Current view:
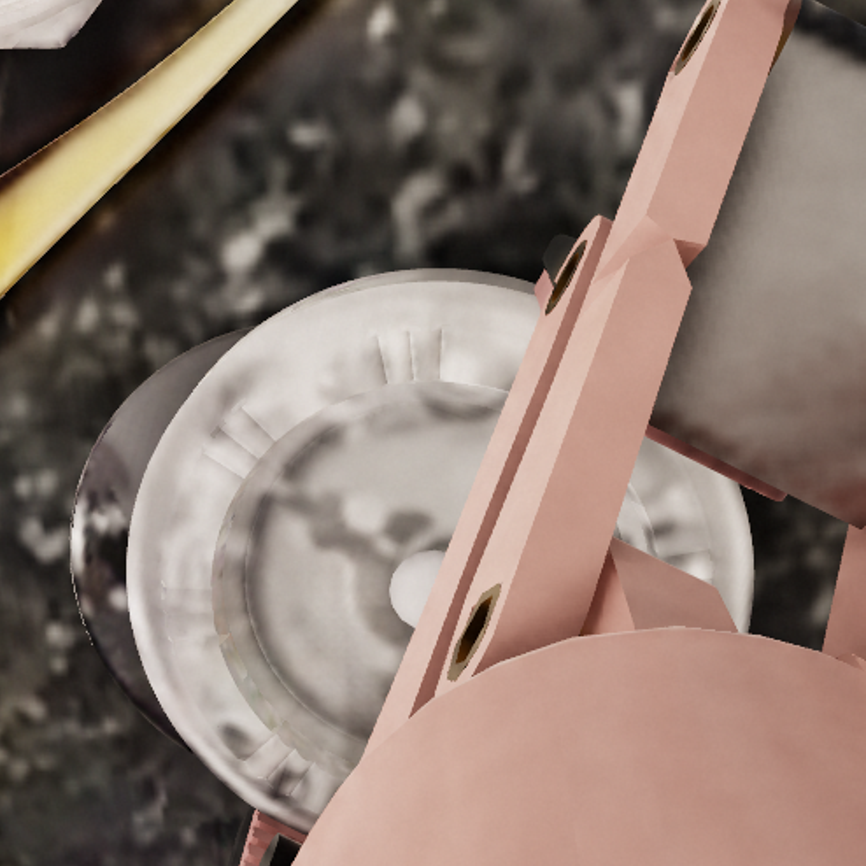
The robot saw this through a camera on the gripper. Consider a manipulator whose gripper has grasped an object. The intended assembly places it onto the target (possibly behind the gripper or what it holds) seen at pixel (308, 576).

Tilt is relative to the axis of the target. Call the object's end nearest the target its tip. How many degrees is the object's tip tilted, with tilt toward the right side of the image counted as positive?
-3°
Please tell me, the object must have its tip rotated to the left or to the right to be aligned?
To the right.
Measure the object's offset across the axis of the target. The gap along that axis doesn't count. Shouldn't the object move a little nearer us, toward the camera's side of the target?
No
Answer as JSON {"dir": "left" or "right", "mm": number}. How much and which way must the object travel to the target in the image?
{"dir": "left", "mm": 16}
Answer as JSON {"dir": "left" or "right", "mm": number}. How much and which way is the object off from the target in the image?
{"dir": "right", "mm": 16}
